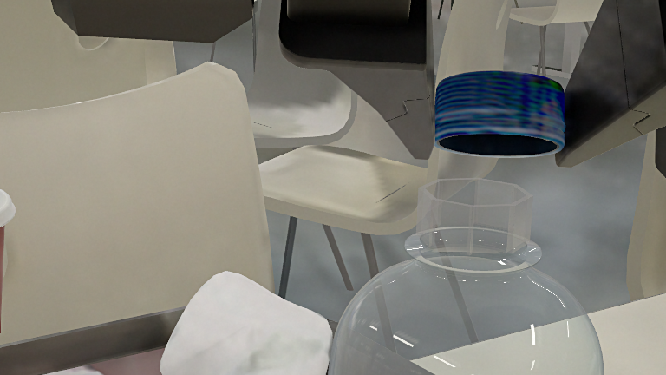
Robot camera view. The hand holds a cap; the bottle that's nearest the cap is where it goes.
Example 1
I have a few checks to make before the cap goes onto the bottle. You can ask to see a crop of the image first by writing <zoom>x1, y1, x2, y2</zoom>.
<zoom>360, 20, 660, 320</zoom>
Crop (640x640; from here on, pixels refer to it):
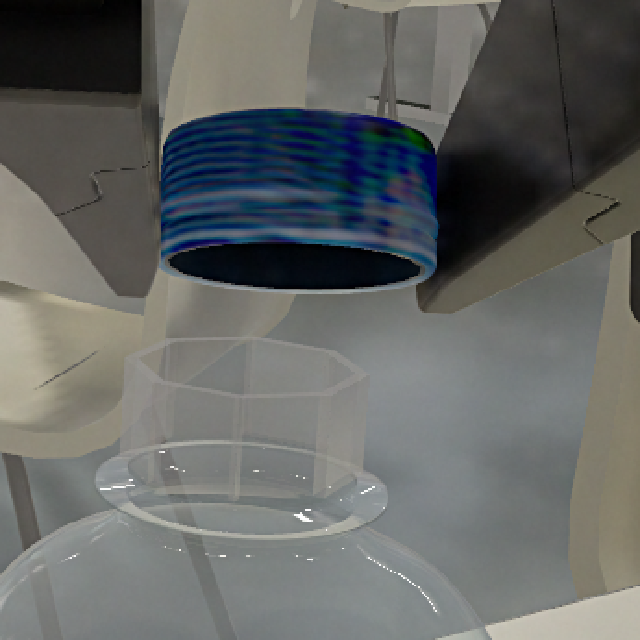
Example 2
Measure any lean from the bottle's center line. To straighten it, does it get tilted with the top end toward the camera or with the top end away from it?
Top toward
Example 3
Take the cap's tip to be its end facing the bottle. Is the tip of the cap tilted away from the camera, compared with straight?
No
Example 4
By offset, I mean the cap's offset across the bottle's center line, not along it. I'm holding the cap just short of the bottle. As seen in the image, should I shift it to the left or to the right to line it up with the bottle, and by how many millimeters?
To the left, 4.7 mm
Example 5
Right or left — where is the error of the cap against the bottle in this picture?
Right
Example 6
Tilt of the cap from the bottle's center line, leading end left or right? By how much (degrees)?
right, 1.4°
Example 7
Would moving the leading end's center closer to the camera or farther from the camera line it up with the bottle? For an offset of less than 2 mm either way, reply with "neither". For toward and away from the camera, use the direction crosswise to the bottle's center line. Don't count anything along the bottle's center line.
closer
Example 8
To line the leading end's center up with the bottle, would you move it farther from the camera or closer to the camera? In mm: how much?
closer, 9.4 mm
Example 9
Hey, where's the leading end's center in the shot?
[293, 269]
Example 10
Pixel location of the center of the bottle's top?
[246, 365]
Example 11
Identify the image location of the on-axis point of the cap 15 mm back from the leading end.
[298, 143]
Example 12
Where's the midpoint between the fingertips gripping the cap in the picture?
[264, 279]
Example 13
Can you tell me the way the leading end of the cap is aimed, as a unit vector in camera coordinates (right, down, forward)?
[-0.06, 0.99, -0.14]
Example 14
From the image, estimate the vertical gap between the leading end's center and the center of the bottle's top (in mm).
9.4 mm
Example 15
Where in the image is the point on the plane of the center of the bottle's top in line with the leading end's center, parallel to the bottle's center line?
[288, 347]
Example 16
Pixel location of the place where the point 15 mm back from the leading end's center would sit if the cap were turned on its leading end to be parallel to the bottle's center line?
[302, 141]
